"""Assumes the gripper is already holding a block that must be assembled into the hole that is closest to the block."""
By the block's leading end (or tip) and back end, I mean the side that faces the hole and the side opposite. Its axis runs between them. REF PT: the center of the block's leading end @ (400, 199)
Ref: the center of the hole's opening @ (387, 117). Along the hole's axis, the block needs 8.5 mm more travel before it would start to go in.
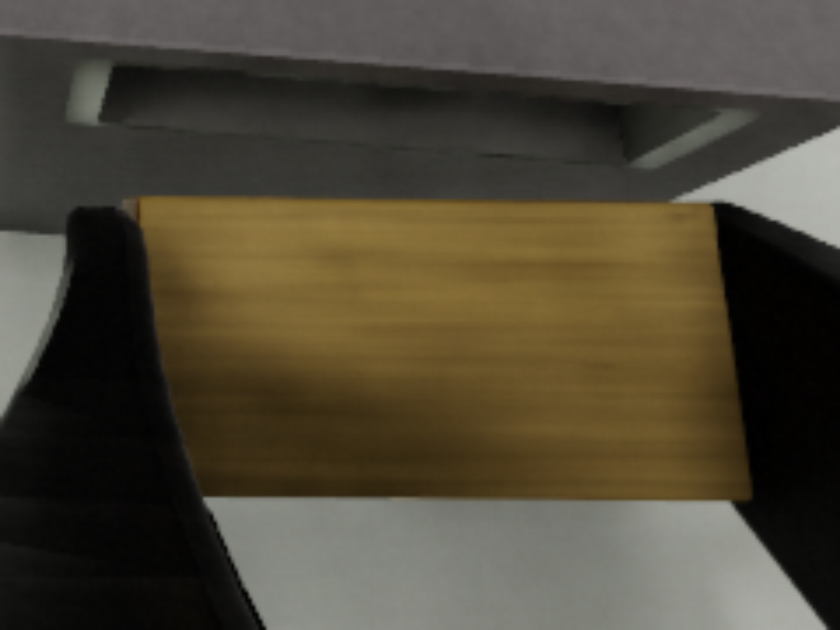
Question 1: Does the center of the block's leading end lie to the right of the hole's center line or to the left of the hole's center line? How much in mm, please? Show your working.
Leading end at (400, 199), hole at (387, 117)
Gap along the axis ≈ 8.5 mm
Pushed straight in, it lands at (393, 123)
Its miss has a component of 5.6 px right
Scale that way ≈ 9.7 px/mm
Offset = 5.6 / 9.7 = 0.6 mm
Answer: Right, 0.6 mm

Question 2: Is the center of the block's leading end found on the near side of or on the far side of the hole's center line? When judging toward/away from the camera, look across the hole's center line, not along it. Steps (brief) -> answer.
Leading end at (400, 199), hole at (387, 117)
Gap along the axis ≈ 8.5 mm
Pushed straight in, it lands at (393, 123)
Its miss has a component of 5.5 px to the far side
Scale that way ≈ 2.98 px/mm
Offset = 5.5 / 2.98 = 1.8 mm
Answer: Far side

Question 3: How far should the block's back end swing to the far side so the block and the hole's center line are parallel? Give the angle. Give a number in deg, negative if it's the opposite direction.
-14

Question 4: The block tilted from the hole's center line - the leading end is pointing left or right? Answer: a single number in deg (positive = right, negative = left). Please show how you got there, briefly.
Leading end at (400, 199)
20 mm back along its center line: (414, 400)
If it were straight, that would be at (418, 402)
The difference has a component of 3.4 px left
At about 10.69 px/mm, that's 3.4 / 10.69 = 0.3 mm
Its back end leans asin(0.3 / 20) = 1° that way, so its leading end points right
Answer: 1
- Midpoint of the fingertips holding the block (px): (392, 276)
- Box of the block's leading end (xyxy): [120, 196, 716, 202]
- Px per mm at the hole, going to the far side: 3.0
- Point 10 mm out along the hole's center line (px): (395, 209)
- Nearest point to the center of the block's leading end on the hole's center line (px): (393, 195)
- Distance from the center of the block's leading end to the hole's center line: 1.9 mm
